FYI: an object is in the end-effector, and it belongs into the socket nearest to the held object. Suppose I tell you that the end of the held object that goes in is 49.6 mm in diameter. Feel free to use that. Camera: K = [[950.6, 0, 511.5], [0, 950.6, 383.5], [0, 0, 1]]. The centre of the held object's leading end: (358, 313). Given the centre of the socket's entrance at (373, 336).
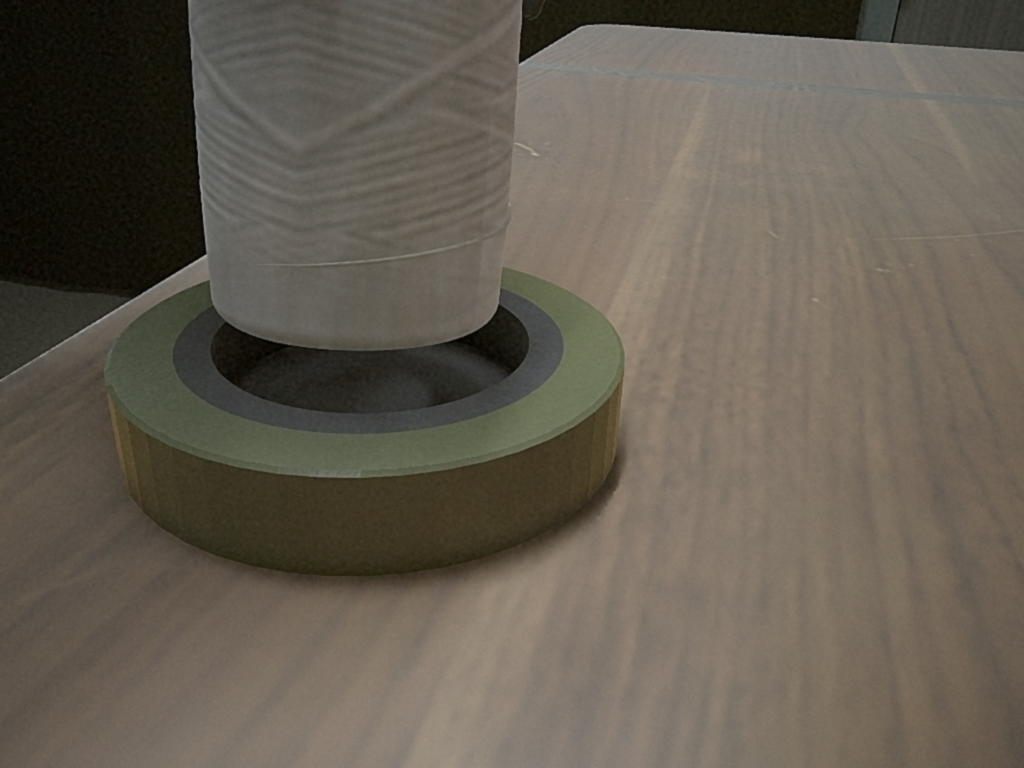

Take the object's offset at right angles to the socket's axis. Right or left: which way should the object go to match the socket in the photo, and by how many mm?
Right, 2 mm
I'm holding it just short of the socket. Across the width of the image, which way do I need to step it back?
To the right.
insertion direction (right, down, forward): [-0.03, 0.89, 0.46]
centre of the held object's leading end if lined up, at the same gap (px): (372, 316)
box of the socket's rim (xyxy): [210, 280, 529, 413]
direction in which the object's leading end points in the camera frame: [-0.06, 0.94, 0.34]
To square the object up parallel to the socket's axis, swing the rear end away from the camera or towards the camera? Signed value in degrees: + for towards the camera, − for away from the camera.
7
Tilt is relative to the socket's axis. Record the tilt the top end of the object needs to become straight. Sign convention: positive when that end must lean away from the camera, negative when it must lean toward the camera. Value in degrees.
-7°
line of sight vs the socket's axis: 65°
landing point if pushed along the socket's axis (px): (359, 334)
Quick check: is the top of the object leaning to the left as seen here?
No.
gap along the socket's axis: 4 mm
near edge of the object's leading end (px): (360, 356)
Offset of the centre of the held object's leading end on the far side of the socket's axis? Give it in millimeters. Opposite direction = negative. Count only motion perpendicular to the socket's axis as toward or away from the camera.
1
